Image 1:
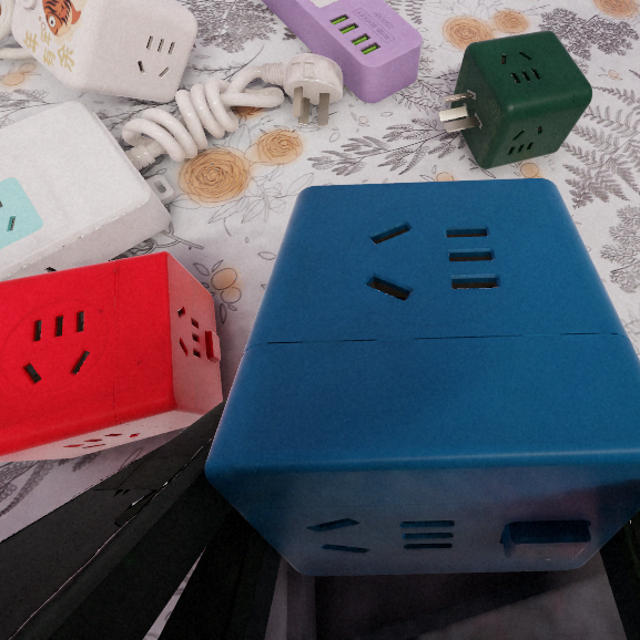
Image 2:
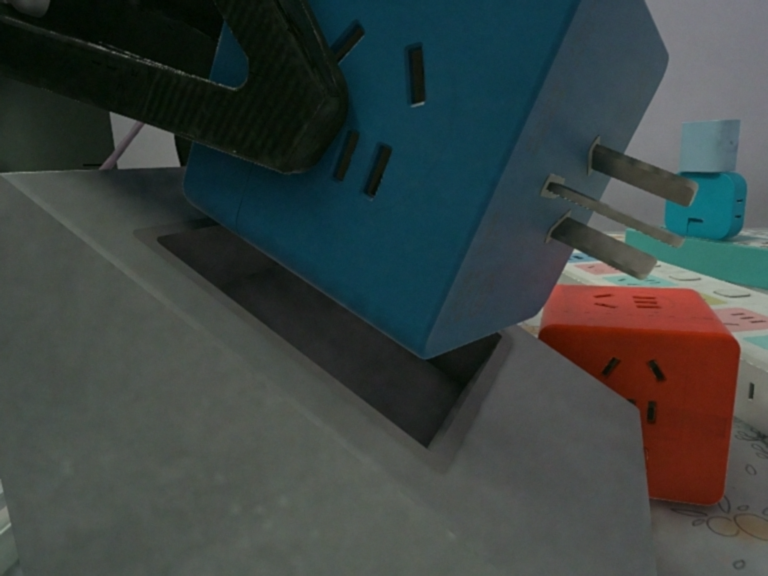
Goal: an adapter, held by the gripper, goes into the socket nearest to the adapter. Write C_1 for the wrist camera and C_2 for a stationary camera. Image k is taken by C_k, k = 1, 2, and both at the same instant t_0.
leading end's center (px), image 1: [433, 433]
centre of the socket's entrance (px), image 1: [421, 459]
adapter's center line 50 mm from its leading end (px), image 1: [432, 312]
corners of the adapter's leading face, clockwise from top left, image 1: [340, 342], [518, 337], [574, 571], [306, 577]
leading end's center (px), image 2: [374, 265]
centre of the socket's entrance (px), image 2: [359, 296]
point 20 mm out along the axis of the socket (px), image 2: [403, 221]
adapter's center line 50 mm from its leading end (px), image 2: [471, 22]
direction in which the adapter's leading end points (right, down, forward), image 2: [-0.36, 0.88, 0.32]
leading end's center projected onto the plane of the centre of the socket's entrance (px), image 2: [354, 300]
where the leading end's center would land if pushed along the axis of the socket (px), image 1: [433, 454]

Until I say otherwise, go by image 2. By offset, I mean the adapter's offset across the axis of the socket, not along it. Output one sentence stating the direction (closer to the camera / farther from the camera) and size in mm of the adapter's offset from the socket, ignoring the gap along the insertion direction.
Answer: The adapter is 4 mm closer to the camera.

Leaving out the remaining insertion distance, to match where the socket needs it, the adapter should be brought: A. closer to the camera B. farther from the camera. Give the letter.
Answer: B

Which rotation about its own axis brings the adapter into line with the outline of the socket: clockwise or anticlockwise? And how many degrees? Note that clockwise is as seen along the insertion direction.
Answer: anticlockwise, 13.4°

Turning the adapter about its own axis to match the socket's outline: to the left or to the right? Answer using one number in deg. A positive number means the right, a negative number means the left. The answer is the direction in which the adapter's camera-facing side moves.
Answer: 13.4

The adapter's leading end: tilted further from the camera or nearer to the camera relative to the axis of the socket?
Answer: nearer

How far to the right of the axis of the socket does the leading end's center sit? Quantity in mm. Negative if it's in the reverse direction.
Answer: -1

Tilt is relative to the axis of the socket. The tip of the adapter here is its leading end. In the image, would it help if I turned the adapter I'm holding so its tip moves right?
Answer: No

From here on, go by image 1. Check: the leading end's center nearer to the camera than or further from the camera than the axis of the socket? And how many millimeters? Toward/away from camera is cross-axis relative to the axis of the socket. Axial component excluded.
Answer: further, 1 mm

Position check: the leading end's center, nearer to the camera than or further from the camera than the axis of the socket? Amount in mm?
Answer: further, 1 mm
